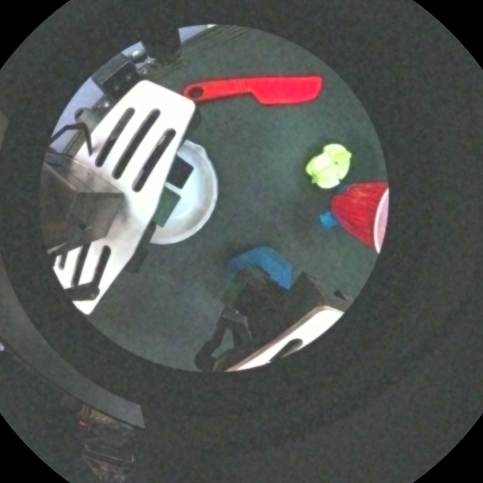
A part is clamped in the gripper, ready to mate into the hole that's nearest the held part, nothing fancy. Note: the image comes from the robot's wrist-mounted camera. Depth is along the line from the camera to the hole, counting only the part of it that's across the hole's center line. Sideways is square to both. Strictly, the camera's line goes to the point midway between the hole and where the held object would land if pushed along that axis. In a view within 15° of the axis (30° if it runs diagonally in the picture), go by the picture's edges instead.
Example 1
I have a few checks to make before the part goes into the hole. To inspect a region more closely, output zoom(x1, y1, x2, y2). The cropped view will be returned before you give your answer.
zoom(210, 240, 310, 340)
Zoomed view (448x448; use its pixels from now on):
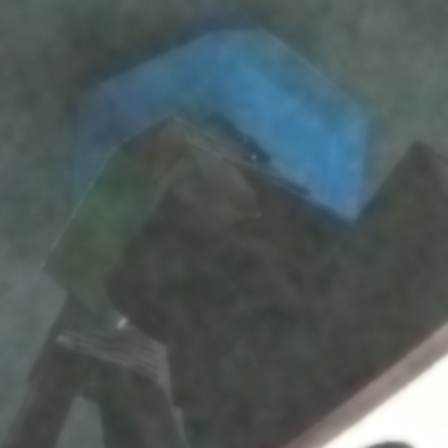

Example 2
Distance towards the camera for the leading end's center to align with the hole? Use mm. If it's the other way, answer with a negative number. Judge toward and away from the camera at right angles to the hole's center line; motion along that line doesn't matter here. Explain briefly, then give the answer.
Leading end at x=182, y=189, hole at x=192, y=189
Gap along the axis ≈ 11.9 mm
Pushed straight in, it lands at x=201, y=182
Its miss has a component of 11.1 px nearer to the camera
Scale that way ≈ 3.64 px/mm
Offset = 11.1 / 3.64 = 3.0 mm
So: -3.0

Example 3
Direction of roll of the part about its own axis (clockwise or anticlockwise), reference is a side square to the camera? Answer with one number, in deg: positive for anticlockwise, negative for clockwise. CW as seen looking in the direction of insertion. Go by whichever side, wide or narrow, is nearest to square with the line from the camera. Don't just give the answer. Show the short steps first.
Across its leading end, its midline runs from x=146, y=162 to x=219, y=217
Square to the camera, that would run from x=155, y=152 to x=210, y=226
So it's rolled about 19° anticlockwise
So: 19

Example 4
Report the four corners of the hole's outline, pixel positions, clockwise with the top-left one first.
x=200, y=98, x=274, y=159, x=183, y=276, x=116, y=216

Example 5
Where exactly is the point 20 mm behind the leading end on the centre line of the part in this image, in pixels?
x=147, y=215

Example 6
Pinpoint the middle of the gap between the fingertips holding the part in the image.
x=150, y=204

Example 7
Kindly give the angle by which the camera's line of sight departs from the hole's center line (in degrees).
24

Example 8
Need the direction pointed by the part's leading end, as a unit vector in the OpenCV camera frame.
[0.42, -0.10, 0.90]
